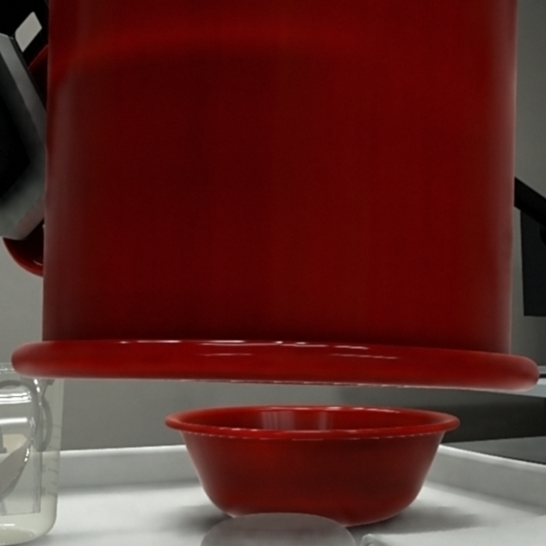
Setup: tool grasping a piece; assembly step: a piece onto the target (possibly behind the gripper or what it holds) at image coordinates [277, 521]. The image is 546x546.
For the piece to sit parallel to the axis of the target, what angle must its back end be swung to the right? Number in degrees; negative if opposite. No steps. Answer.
-1.6

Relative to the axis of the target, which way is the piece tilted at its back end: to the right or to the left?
Right

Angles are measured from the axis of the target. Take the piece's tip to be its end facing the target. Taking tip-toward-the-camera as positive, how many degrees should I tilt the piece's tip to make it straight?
-3.2 degrees

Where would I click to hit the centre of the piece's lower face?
[277, 385]

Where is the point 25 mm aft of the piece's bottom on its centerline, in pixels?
[281, 244]

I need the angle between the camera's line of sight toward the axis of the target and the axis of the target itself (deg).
79.9

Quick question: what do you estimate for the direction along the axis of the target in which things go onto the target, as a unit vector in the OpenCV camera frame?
[0.00, 0.99, 0.10]

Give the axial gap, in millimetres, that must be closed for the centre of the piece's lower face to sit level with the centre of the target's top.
25 mm

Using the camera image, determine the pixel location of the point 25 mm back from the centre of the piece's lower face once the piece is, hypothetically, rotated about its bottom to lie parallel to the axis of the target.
[277, 243]

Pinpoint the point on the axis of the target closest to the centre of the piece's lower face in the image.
[277, 385]

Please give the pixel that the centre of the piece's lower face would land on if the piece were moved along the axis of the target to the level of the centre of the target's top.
[278, 521]

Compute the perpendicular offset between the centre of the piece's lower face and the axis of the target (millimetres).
0
